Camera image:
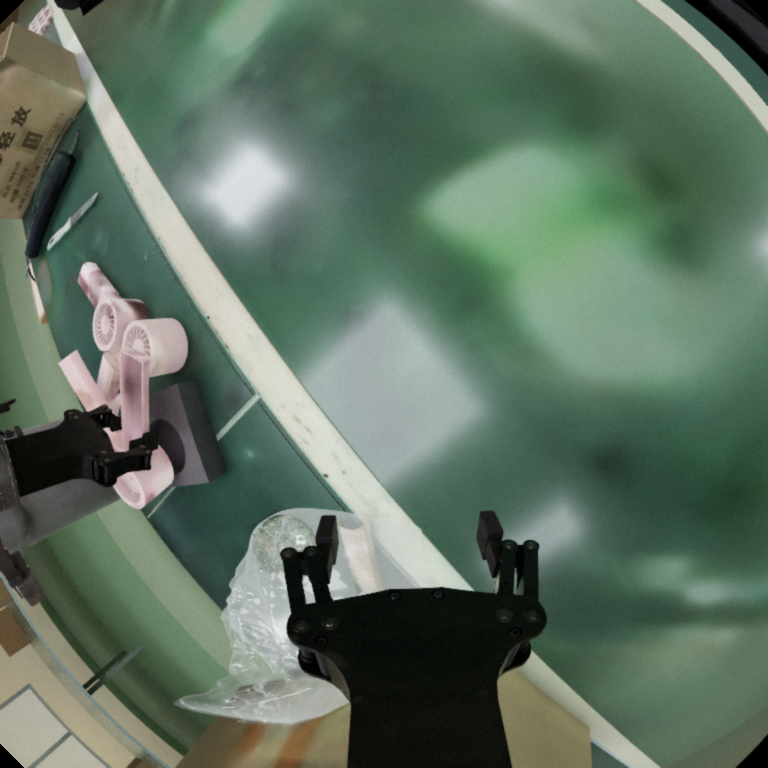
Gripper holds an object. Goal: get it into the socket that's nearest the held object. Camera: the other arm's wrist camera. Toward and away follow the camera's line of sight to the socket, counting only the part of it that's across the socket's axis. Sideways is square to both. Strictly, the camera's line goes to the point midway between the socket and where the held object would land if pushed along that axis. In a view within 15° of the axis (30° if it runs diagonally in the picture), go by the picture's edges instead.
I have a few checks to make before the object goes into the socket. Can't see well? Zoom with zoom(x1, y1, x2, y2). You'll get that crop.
zoom(100, 390, 250, 540)
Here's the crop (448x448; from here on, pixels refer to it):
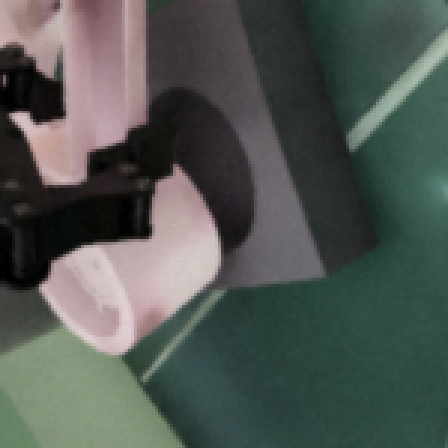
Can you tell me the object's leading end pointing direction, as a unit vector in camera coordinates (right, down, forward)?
[0.21, -0.31, 0.93]
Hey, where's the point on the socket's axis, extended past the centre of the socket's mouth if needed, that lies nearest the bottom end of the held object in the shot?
[179, 178]
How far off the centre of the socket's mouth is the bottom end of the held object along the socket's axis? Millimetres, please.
8.3 mm
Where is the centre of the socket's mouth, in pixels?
[195, 172]
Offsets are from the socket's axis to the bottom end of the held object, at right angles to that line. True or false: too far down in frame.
True
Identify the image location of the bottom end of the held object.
[162, 216]
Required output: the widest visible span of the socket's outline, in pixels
175 px
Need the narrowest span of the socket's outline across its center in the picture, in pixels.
101 px
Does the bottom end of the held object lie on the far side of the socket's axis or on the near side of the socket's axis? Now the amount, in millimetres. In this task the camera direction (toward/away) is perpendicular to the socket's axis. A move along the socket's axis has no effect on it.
Far side, 19.9 mm
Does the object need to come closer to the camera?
Yes.
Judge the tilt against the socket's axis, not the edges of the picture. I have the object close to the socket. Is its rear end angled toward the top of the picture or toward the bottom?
Bottom
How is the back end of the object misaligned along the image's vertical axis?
Tilted down
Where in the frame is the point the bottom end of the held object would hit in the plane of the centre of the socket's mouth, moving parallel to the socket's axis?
[177, 209]
